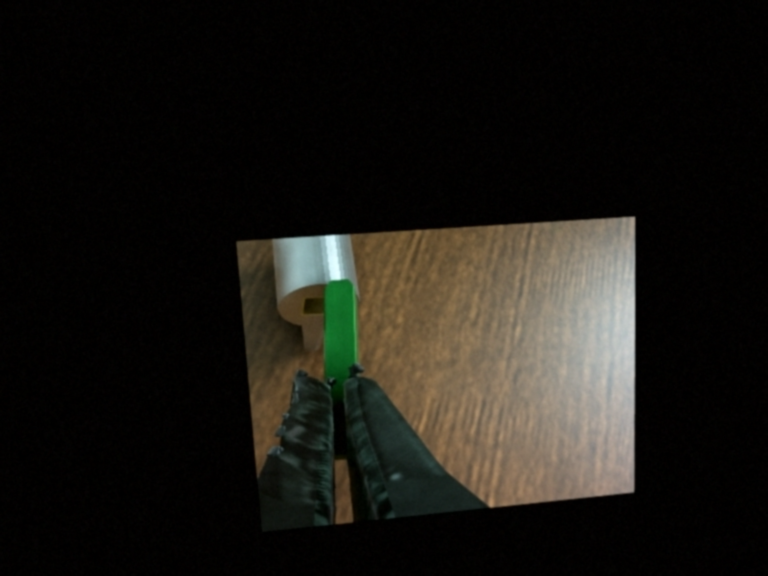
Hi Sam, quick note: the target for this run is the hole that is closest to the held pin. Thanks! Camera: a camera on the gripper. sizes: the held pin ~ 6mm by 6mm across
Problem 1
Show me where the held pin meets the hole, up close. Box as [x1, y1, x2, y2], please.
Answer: [190, 180, 450, 440]
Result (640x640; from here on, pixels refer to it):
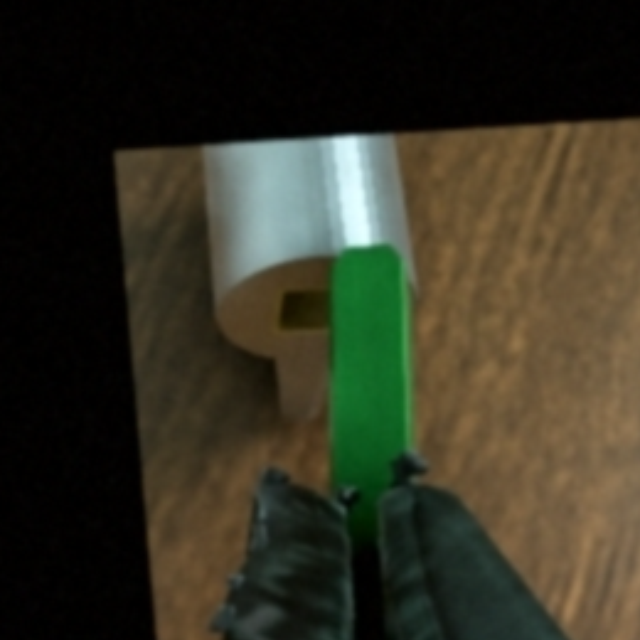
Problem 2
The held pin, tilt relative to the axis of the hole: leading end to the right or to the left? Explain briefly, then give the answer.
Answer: Leading end at [370, 255]
30 mm back along its center line: [377, 600]
If it were straight, that would be at [417, 596]
The difference has a component of 40.5 px to the left
At about 13.74 px/mm, that's 40.5 / 13.74 = 2.9 mm
Its tail end leans asin(2.9 / 30) = 6° that way, so its leading end points to the right
Answer: Right
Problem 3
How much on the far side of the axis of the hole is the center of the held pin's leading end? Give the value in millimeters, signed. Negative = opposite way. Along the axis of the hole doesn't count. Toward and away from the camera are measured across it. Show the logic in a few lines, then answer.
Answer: Leading end at [370, 255], hole at [318, 310]
Gap along the axis ≈ 3.3 mm
Pushed straight in, it lands at [366, 222]
Its miss has a component of 81.1 px nearer to the camera
Scale that way ≈ 6.2 px/mm
Offset = 81.1 / 6.2 = 13.1 mm
Answer: -13.1
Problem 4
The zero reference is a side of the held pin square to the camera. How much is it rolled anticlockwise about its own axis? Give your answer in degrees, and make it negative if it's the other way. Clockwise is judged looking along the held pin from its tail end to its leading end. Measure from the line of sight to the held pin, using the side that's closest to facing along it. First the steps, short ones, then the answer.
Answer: Across its leading end, its midline runs from [340, 258] to [401, 252]
Square to the camera, that would run from [339, 255] to [401, 254]
So it's rolled about 7° anticlockwise
Answer: +7
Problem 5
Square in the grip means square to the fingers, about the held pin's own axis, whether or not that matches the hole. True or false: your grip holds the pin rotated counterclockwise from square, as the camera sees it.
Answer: True
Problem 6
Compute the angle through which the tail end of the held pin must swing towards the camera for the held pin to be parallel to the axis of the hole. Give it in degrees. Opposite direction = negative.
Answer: 0
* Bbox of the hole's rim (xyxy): [277, 288, 359, 331]
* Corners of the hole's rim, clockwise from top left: [282, 291], [359, 288], [351, 328], [277, 331]
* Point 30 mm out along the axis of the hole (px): [354, 626]
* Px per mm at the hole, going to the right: 11.1
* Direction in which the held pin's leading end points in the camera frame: [-0.05, -0.84, 0.53]
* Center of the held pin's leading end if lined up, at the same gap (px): [321, 341]
